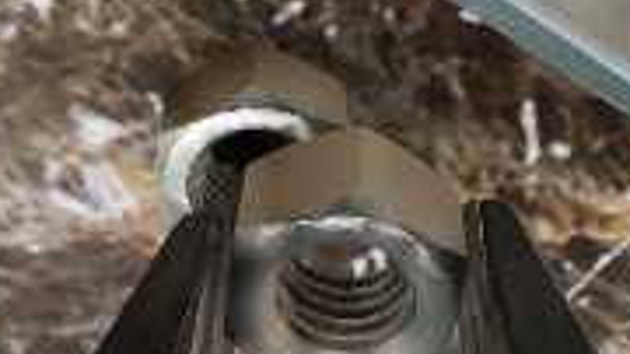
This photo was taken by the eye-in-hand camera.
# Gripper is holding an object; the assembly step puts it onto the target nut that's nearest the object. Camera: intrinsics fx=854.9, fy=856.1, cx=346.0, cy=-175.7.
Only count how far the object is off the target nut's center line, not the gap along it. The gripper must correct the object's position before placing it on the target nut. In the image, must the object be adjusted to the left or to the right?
To the left

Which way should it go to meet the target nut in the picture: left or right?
Left

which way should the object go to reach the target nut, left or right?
left

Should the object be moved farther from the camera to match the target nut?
Yes

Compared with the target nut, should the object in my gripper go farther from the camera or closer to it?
It should go farther from the camera.

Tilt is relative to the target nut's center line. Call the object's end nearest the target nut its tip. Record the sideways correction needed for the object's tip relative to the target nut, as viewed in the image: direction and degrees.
Left, 5.5°

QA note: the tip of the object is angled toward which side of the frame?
Right

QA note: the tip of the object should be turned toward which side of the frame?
Left
